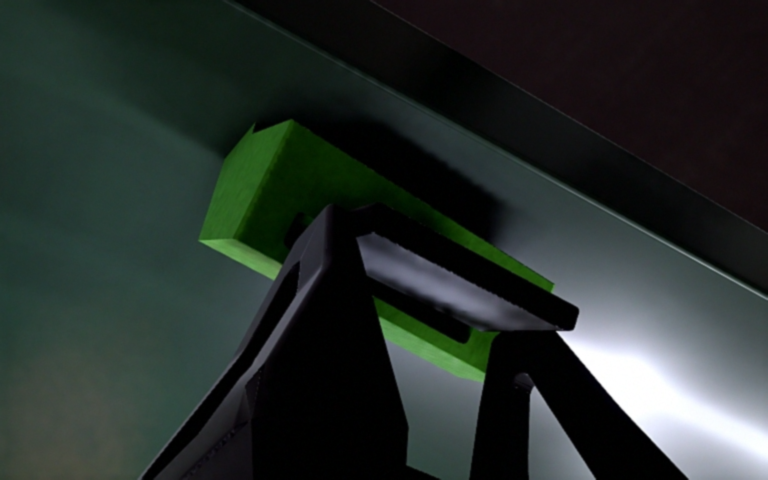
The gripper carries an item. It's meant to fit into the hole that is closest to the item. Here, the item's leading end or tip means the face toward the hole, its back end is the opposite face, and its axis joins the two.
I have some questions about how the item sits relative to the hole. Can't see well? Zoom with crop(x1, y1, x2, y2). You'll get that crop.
crop(190, 120, 550, 480)
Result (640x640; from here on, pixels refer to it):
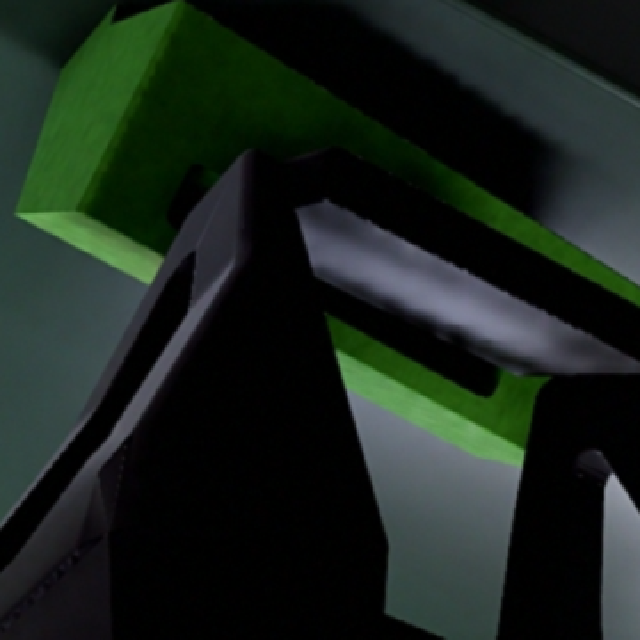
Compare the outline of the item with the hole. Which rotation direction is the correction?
Clockwise
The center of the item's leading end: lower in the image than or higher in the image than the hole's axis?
Higher
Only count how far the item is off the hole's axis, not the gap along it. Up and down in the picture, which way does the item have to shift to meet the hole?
Down
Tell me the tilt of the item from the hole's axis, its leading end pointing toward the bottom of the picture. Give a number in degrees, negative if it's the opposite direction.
5
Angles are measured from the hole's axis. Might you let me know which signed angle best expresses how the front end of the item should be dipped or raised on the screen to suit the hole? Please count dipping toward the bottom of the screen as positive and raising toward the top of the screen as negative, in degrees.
-5°
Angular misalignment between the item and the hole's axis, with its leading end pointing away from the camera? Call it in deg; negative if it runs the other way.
1
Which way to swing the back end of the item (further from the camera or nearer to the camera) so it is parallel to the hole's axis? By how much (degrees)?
1 degree further
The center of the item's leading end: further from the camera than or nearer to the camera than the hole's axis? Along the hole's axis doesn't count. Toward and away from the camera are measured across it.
Further
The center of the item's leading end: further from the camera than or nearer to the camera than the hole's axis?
Further
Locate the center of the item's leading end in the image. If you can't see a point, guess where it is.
(373, 284)
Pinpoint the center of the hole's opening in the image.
(349, 287)
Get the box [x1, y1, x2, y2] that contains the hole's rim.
[162, 159, 514, 402]
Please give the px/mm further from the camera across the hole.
6.7
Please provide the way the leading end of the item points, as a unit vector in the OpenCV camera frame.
[-0.46, 0.10, 0.88]
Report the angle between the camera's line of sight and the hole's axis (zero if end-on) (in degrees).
29
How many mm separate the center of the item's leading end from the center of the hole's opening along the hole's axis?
3 mm
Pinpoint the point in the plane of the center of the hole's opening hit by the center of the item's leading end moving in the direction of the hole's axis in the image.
(363, 283)
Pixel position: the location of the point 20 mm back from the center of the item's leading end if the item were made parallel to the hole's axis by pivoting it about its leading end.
(458, 288)
